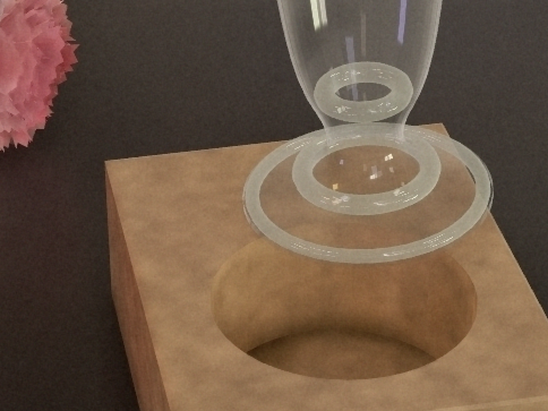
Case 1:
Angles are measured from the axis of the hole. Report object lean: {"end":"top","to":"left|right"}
{"end":"top","to":"left"}
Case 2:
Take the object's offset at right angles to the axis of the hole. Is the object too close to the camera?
No.
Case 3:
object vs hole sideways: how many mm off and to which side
4.3 mm, right
